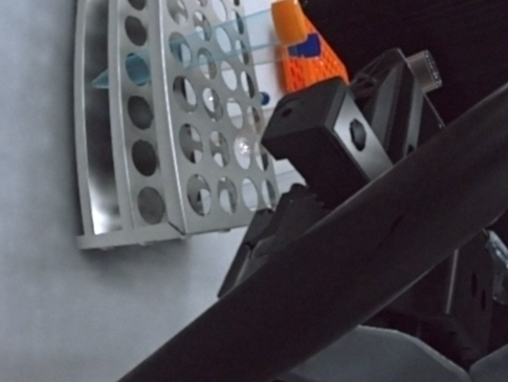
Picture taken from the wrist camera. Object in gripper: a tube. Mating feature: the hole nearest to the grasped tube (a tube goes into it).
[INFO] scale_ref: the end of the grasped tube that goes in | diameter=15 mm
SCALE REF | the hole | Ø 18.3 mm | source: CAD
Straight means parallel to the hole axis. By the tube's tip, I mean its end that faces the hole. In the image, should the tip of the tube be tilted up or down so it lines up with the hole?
up
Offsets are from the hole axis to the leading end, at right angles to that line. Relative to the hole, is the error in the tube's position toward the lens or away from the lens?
Away from the lens
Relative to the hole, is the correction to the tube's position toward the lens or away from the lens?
Toward the lens
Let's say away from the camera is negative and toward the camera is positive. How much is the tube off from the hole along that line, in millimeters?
-2.8 mm
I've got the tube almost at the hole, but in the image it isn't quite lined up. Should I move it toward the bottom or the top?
top
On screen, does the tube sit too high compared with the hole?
No
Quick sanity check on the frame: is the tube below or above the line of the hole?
Below
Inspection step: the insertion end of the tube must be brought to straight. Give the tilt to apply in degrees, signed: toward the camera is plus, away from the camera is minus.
10°
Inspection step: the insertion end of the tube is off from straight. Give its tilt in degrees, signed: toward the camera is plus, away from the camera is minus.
-10°
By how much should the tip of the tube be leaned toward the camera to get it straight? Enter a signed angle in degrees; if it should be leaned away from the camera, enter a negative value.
10°
